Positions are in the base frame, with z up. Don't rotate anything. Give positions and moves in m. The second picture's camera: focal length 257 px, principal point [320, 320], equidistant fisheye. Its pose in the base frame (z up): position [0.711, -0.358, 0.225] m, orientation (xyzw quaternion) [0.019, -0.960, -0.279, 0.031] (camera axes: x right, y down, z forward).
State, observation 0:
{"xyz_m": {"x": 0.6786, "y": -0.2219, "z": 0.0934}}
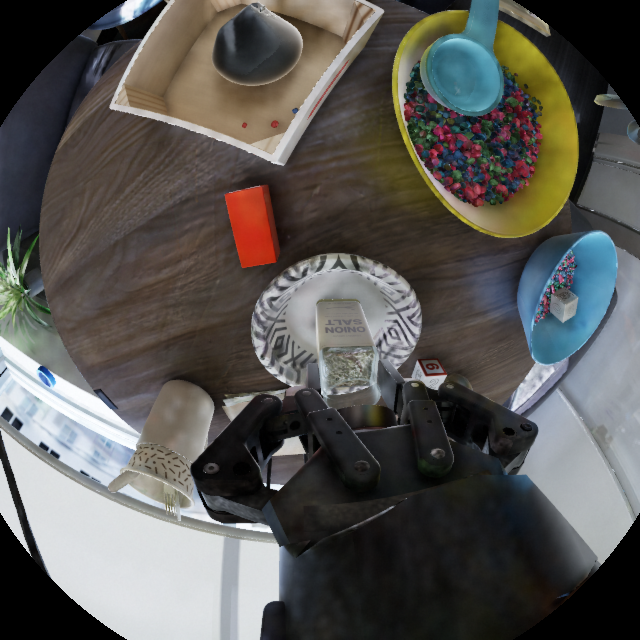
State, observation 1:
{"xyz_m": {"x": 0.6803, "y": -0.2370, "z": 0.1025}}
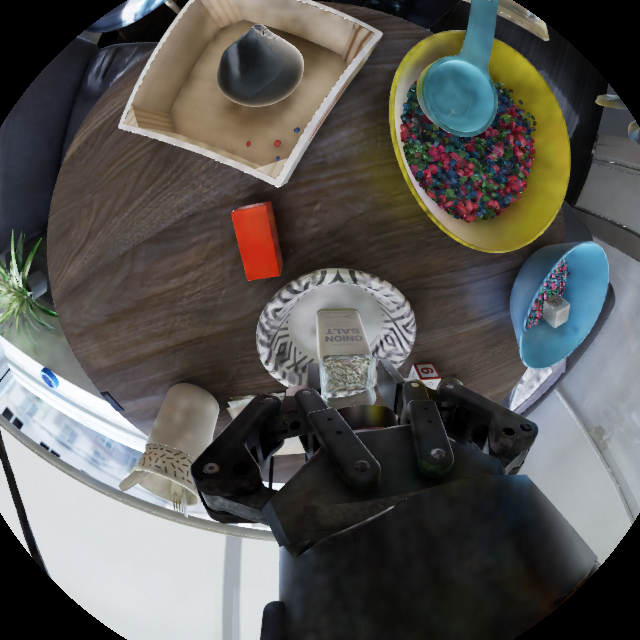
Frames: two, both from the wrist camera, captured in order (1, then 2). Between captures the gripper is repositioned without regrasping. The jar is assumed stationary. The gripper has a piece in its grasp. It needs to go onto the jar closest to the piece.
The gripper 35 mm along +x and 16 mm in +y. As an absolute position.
{"x": 0.7153, "y": -0.2210, "z": 0.1025}
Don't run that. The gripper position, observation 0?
{"x": 0.6786, "y": -0.2219, "z": 0.0934}
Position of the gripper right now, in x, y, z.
{"x": 0.6803, "y": -0.2370, "z": 0.1025}
